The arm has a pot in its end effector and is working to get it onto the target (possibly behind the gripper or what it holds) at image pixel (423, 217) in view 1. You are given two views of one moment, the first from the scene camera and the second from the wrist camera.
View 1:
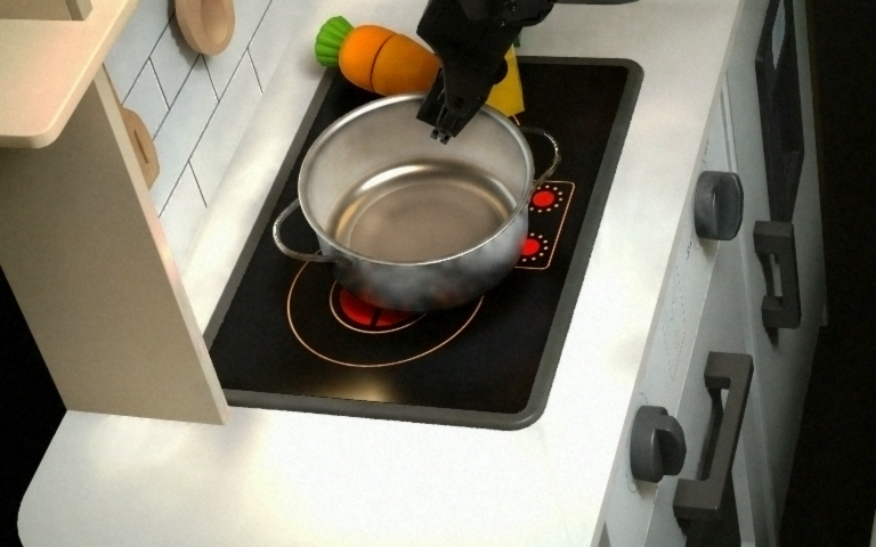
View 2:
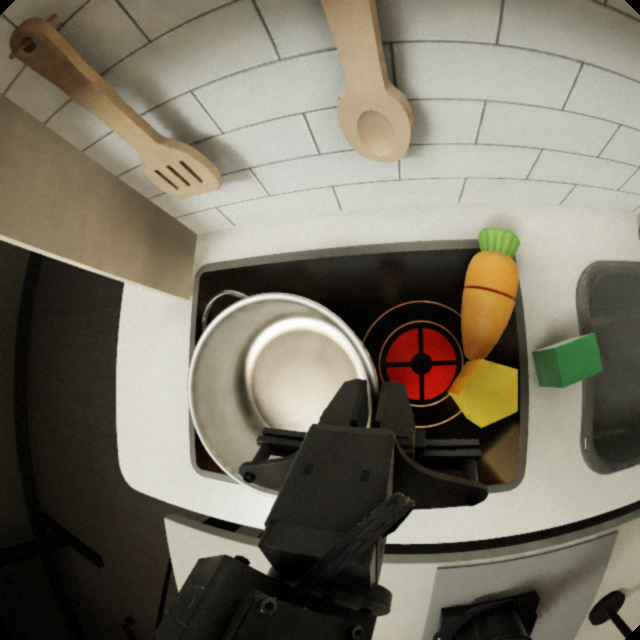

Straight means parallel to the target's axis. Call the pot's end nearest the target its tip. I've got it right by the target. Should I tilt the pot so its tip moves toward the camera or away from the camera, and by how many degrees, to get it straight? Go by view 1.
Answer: Tip toward the camera, 6°

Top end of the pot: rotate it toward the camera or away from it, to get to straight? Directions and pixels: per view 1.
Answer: Away

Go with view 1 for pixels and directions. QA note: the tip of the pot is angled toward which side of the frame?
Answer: Left

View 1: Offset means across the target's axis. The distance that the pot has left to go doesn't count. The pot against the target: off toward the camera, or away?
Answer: toward the camera
